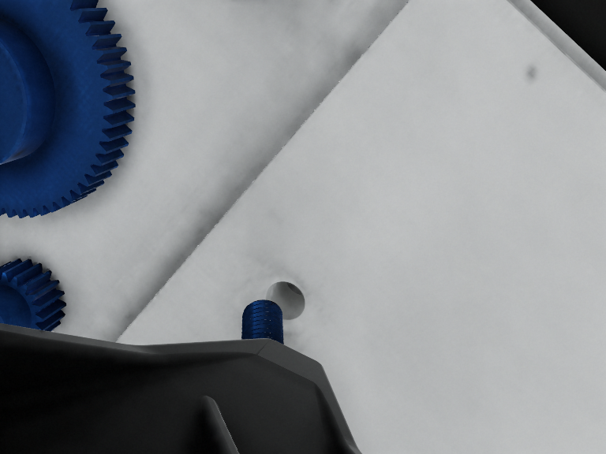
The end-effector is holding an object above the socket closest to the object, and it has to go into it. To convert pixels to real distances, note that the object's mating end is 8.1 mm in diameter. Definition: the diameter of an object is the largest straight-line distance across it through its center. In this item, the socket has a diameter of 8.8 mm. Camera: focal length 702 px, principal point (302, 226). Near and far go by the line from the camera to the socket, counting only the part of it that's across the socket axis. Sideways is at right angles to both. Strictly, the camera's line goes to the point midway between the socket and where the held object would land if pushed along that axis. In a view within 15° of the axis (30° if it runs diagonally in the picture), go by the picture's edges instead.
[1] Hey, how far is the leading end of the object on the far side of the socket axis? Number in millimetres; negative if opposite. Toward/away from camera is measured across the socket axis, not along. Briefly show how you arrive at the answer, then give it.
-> Leading end at (262, 314), socket at (284, 301)
Gap along the axis ≈ 11.1 mm
Pushed straight in, it lands at (279, 293)
Its miss has a component of 2.5 px toward the camera
Scale that way ≈ 3.98 px/mm
Offset = 2.5 / 3.98 = 0.6 mm
Answer: -0.6

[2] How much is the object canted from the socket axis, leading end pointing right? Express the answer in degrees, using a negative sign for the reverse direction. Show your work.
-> Leading end at (262, 314)
10 mm back along its center line: (262, 346)
If it were straight, that would be at (244, 336)
The difference has a component of 20.5 px right
At about 5.23 px/mm, that's 20.5 / 5.23 = 3.9 mm
Its tail end leans asin(3.9 / 10) = 23° that way, so its leading end points left
Answer: -23

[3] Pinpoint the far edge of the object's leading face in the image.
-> (251, 328)

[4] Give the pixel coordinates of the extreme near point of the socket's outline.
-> (296, 287)

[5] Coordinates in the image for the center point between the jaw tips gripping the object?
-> (266, 386)

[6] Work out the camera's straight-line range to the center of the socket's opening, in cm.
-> 15.4 cm

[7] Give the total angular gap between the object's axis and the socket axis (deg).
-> 23
